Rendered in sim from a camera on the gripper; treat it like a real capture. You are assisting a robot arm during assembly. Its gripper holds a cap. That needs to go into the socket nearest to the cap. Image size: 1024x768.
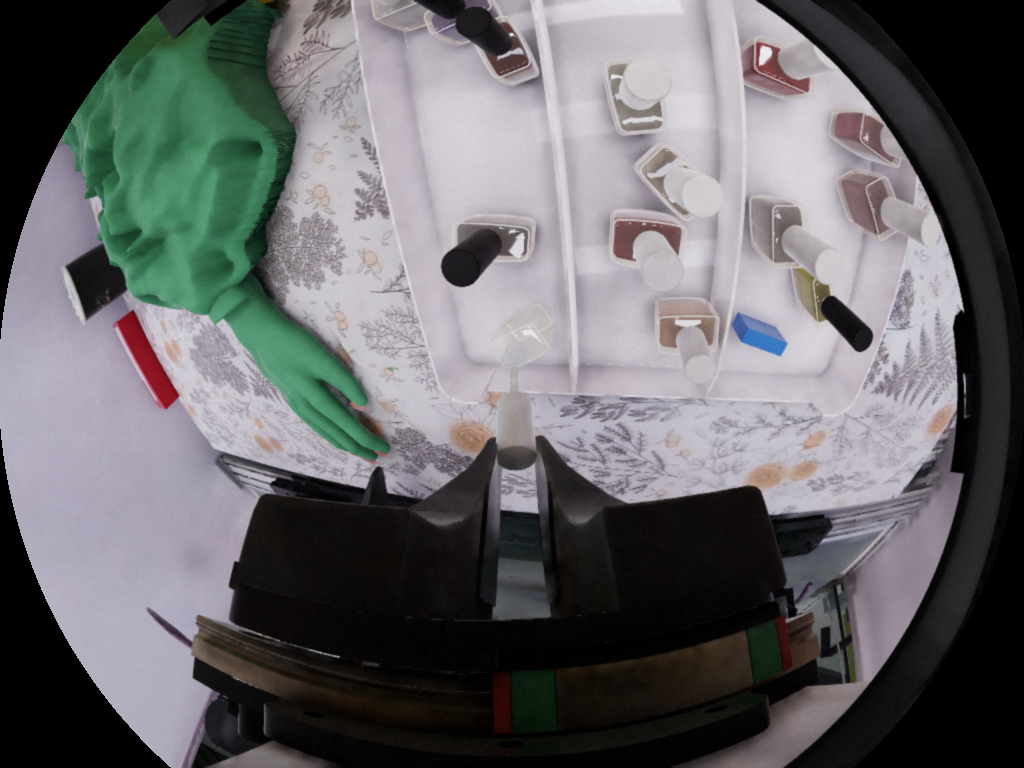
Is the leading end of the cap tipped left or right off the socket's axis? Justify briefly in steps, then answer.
Leading end at (513, 367)
50 mm back along its center line: (515, 444)
If it were straight, that would be at (484, 440)
The difference has a component of 29.8 px right
At about 2.57 px/mm, that's 29.8 / 2.57 = 11.6 mm
Its back end leans asin(11.6 / 50) = 13° that way, so its leading end points left
So: left
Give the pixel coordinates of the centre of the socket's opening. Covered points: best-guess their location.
(511, 365)
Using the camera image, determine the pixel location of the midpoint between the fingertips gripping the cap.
(515, 432)
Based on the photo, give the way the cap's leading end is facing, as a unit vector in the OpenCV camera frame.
[-0.01, -0.63, 0.77]
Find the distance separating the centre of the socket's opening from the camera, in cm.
17.7 cm
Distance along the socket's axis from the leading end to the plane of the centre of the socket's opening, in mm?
1.7 mm
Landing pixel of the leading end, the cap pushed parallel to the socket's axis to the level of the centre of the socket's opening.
(514, 365)
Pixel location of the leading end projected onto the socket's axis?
(510, 366)
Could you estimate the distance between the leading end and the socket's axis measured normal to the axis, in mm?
1.6
